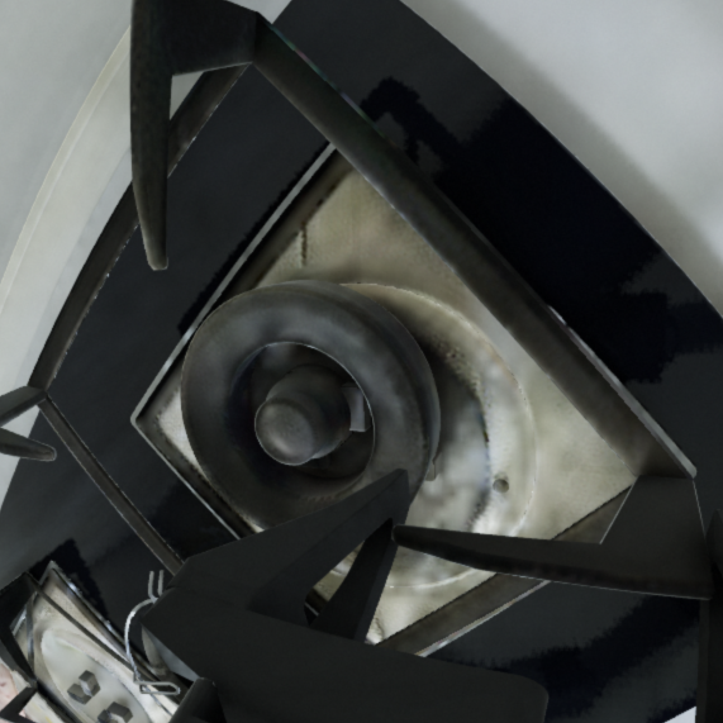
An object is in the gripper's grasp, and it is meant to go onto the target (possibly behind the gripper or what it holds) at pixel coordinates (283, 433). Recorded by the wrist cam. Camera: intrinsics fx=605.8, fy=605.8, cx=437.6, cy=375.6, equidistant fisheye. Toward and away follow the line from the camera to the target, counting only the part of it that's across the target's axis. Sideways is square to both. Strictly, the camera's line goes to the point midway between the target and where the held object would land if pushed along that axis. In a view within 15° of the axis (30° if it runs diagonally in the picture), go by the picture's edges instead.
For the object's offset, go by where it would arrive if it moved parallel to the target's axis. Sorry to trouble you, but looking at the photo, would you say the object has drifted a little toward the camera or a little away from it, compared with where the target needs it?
toward

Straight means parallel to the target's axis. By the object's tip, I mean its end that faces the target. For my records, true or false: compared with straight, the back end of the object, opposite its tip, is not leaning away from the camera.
False

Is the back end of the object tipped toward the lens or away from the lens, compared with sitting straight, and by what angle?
Away from the lens, 2°

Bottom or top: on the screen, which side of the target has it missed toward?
top

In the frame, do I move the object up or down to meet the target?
down
